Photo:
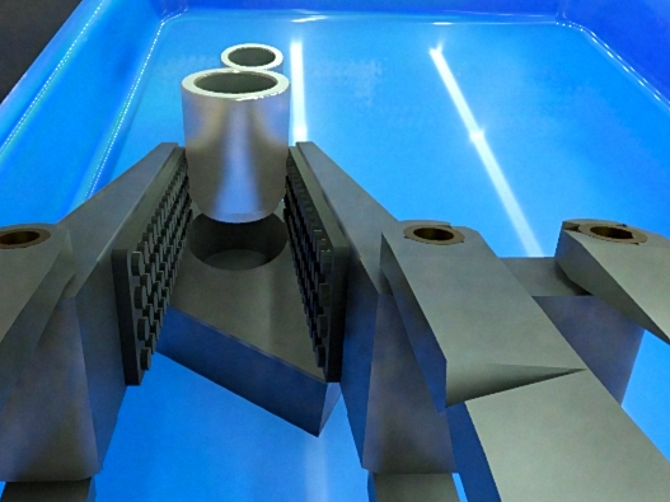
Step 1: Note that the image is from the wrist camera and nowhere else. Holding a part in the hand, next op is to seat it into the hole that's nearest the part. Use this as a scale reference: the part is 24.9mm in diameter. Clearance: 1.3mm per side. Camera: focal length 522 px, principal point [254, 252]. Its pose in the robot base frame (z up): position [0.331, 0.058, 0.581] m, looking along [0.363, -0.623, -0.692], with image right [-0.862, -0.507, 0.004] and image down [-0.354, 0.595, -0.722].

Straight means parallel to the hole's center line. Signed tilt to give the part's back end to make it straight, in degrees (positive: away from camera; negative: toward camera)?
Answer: -10°

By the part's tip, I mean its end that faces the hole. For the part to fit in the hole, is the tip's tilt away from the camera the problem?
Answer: No

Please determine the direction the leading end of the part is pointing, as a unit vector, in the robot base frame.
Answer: [-0.09, 0.15, -0.98]

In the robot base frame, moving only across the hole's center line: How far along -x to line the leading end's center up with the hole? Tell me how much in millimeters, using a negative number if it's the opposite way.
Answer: 0.0

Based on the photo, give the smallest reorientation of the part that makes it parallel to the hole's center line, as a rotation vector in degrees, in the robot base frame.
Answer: [-9, -5, 0]

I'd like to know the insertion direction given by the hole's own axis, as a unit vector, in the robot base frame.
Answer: [0.00, 0.00, -1.00]

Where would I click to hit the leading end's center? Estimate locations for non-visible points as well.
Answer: [237, 202]

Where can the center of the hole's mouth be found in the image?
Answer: [236, 234]

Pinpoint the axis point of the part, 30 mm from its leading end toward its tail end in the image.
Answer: [235, 85]

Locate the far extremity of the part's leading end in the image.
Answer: [237, 184]

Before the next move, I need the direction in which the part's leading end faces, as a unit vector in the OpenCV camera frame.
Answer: [0.00, 0.83, 0.55]

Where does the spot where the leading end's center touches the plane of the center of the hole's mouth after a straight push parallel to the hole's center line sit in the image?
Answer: [238, 232]
